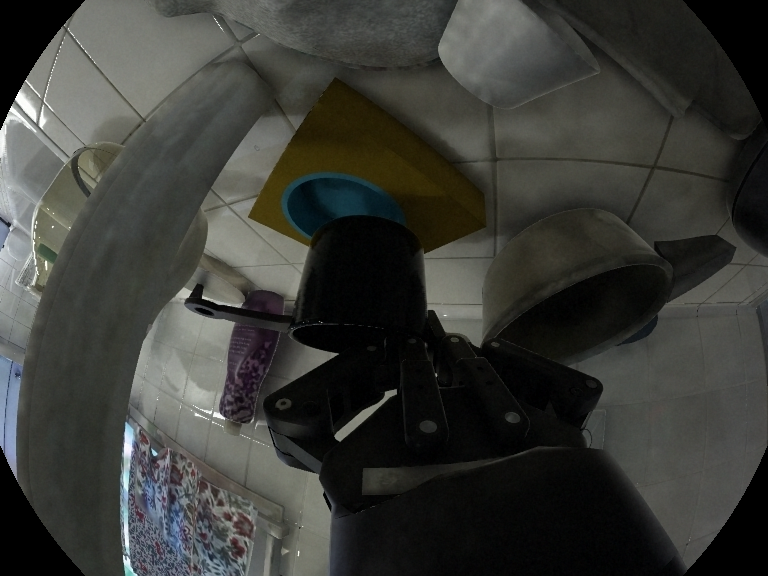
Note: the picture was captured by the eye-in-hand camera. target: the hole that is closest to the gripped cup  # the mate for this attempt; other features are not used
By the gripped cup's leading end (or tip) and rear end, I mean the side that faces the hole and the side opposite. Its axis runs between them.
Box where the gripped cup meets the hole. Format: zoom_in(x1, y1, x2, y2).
zoom_in(260, 130, 540, 410)
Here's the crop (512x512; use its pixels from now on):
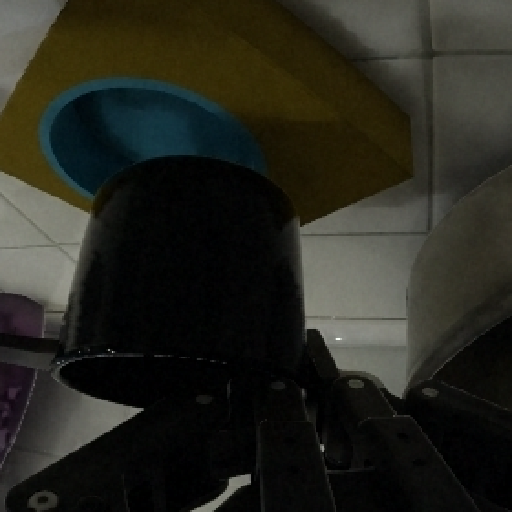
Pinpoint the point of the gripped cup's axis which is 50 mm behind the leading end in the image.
(182, 354)
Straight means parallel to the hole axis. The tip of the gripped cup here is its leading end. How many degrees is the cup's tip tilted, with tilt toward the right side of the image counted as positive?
-5.3°
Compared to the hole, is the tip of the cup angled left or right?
Left.
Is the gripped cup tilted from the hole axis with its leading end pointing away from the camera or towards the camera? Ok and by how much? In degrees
Away, 1.3°
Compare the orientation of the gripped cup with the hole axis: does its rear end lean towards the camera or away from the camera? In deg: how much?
Towards, 1.3°
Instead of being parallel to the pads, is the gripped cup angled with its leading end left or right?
Right
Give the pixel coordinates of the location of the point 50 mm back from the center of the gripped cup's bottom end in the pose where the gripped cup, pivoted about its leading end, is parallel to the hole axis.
(167, 353)
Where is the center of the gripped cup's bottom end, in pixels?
(196, 214)
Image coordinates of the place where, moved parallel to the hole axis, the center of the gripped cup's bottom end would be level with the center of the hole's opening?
(204, 176)
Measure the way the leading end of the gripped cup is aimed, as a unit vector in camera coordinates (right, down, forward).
[0.06, -0.91, 0.41]
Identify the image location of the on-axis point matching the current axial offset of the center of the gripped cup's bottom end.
(138, 200)
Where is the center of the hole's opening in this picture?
(149, 163)
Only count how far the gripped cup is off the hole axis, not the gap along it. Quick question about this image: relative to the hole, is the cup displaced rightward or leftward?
It's displaced rightward.
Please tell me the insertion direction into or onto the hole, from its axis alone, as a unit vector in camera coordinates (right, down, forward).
[0.15, -0.90, 0.41]
